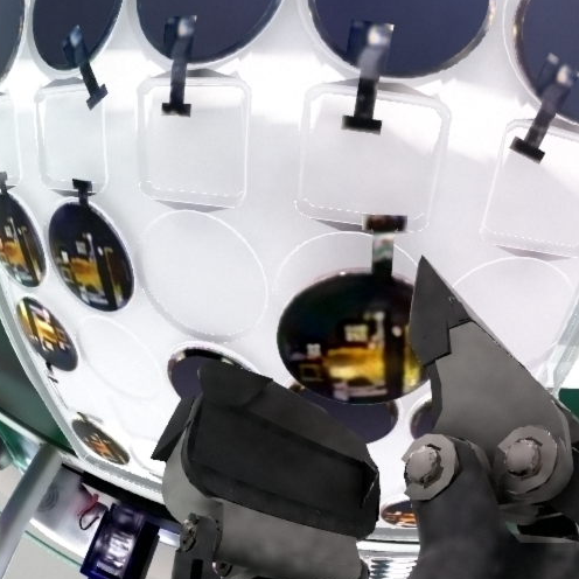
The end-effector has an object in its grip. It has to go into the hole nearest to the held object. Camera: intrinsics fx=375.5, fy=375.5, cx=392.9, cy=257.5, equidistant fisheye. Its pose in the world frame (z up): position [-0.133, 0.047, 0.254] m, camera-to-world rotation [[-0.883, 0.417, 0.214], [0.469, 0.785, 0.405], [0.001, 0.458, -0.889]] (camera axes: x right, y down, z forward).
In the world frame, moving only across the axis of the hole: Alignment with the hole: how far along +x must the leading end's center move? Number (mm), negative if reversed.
+4

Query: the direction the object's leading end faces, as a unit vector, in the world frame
[0.07, -0.02, -1.00]

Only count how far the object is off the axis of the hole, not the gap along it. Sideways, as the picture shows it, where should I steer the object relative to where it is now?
Further left

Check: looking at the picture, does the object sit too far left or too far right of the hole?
Too far right

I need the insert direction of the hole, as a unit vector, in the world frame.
[0.00, 0.00, -1.00]

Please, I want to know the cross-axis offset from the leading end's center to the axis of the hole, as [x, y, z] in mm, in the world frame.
[4.1, -2.3, 0.0]

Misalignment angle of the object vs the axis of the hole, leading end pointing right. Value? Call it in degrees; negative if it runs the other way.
-4

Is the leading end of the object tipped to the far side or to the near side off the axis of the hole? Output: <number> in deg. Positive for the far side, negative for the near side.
+2

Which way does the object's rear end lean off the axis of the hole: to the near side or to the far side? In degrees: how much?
near side, 2 degrees

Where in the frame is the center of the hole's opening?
[350, 307]

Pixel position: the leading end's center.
[362, 341]

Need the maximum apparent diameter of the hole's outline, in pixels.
158 px

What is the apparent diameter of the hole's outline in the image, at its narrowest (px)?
130 px

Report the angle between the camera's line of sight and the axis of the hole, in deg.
35 degrees

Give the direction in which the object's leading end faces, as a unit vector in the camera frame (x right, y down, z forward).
[-0.07, -0.44, 0.89]

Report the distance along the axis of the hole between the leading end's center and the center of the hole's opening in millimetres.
16 mm

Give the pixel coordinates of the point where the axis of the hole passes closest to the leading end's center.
[344, 340]

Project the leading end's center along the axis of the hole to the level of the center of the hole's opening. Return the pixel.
[365, 307]

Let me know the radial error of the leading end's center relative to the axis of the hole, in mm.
5 mm
